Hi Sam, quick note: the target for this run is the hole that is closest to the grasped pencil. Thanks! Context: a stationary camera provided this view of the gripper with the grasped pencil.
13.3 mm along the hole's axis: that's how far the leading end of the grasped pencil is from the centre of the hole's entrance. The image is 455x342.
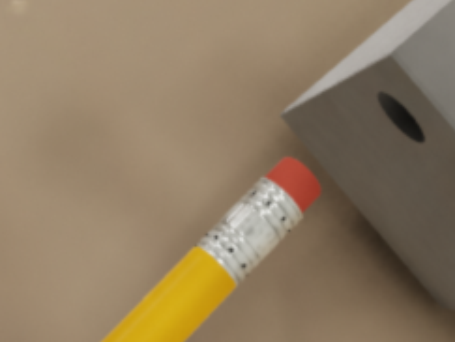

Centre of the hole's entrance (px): (400, 117)
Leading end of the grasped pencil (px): (304, 173)
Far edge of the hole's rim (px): (393, 123)
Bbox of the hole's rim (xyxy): [377, 91, 424, 142]
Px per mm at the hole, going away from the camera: 2.2
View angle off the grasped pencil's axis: 73°
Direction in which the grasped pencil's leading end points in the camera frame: [0.69, -0.65, 0.32]
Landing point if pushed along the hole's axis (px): (379, 107)

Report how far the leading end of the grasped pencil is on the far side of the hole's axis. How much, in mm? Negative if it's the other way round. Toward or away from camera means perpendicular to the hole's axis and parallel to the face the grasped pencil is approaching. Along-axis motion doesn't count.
4

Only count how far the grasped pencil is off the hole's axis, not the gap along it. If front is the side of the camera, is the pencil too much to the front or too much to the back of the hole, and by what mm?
Too much to the back, 4 mm.

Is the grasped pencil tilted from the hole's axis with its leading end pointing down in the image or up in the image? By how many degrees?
4° up

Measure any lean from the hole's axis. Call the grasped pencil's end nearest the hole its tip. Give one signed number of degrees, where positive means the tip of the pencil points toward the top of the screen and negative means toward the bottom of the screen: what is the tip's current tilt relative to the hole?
4

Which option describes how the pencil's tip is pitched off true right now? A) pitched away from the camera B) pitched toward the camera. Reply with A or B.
A

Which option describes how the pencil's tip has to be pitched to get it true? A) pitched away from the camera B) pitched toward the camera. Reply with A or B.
B

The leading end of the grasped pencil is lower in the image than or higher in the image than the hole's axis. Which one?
Higher

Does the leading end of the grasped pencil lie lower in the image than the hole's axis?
No
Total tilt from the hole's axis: 7°
